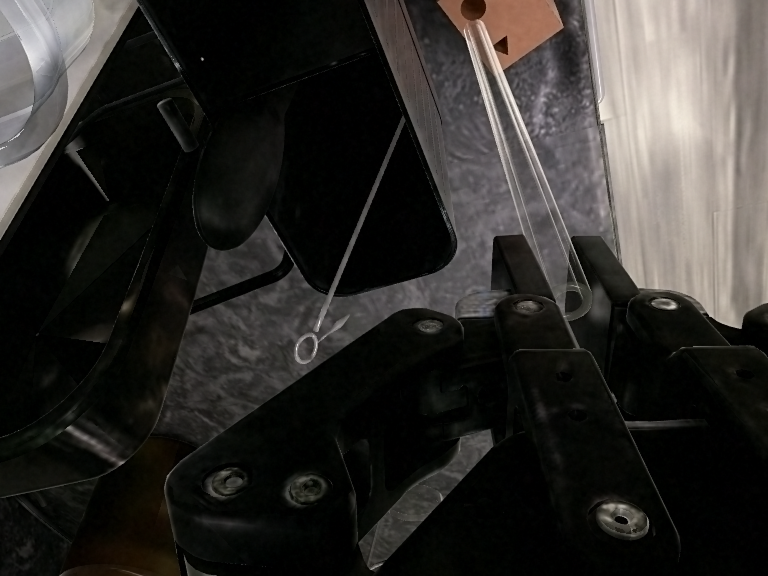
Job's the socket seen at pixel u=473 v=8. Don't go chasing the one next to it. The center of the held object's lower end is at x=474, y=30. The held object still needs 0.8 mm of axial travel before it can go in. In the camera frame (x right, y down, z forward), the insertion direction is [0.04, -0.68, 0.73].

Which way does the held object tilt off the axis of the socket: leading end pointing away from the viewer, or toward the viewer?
away

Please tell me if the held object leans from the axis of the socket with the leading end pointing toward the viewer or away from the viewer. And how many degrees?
away, 7°

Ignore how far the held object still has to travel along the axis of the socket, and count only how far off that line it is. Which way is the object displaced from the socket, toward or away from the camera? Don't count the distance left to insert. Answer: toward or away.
away

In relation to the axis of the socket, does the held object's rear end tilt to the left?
no

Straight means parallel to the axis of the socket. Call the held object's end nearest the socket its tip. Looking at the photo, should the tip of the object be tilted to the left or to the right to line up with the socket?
To the right.

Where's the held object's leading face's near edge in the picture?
x=473, y=19

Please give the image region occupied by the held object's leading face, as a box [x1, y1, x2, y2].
[463, 19, 486, 42]

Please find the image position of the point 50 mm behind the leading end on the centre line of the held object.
x=487, y=65

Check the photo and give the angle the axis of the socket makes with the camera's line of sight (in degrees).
21°

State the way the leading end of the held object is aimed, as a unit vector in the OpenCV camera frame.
[0.01, -0.58, 0.82]

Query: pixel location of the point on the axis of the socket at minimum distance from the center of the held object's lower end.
x=473, y=8

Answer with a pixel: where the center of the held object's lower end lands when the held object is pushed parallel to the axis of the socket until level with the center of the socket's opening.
x=474, y=30
